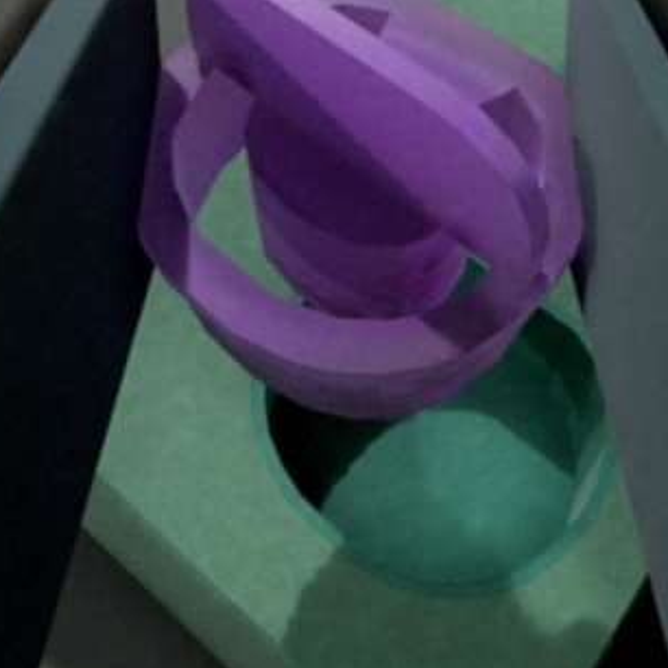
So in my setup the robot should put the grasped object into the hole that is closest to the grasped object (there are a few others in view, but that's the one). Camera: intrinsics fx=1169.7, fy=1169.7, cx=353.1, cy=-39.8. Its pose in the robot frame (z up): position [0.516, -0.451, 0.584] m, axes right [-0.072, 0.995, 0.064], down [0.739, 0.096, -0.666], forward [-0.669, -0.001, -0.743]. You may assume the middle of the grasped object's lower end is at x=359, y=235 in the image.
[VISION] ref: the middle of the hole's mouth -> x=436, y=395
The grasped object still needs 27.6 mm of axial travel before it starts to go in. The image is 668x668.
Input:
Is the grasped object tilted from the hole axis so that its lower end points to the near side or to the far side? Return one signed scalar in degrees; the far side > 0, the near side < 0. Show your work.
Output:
Lower end at x=359, y=235
20 mm back along its center line: x=356, y=65
If it were straight, that would be at x=383, y=64
The difference has a component of 6.0 px to the near side
At about 13.95 px/mm, that's 6.0 / 13.95 = 0.4 mm
Its top leans asin(0.4 / 20) = 1° that way, so its lower end points to the far side
Answer: +1
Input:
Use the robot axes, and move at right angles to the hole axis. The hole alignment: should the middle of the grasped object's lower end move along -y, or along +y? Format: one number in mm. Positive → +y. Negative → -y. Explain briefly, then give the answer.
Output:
Move right ≈ 8.5 mm, along [0.16, 0.99, 0.00]
Move to the far side ≈ 1.7 mm, along [-0.99, 0.16, 0.00]
y: 8.5 × 0.99 + 1.7 × 0.16 = 8.7 mm
Answer: +8.7
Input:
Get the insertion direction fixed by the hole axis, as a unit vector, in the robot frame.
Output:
[0.00, 0.00, -1.00]
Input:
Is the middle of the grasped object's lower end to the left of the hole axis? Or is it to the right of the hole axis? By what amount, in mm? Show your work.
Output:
Lower end at x=359, y=235, hole at x=436, y=395
Gap along the axis ≈ 27.6 mm
Pushed straight in, it lands at x=338, y=389
Its miss has a component of 97.3 px left
Scale that way ≈ 11.44 px/mm
Offset = 97.3 / 11.44 = 8.5 mm
Answer: 8.5 mm left
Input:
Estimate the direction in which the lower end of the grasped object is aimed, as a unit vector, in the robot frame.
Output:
[-0.01, 0.08, -1.00]
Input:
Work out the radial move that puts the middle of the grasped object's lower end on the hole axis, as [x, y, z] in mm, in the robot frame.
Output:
[-0.3, 8.7, 0.0]
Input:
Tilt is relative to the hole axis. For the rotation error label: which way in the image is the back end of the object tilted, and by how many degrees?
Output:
Left, 4°
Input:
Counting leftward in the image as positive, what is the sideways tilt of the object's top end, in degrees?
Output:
4°
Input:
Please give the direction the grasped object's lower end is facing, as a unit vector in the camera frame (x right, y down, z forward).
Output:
[0.01, 0.66, 0.75]
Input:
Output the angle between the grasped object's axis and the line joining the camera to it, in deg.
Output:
28
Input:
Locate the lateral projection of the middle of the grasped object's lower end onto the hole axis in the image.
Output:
x=482, y=243
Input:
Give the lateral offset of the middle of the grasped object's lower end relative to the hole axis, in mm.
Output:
8.7
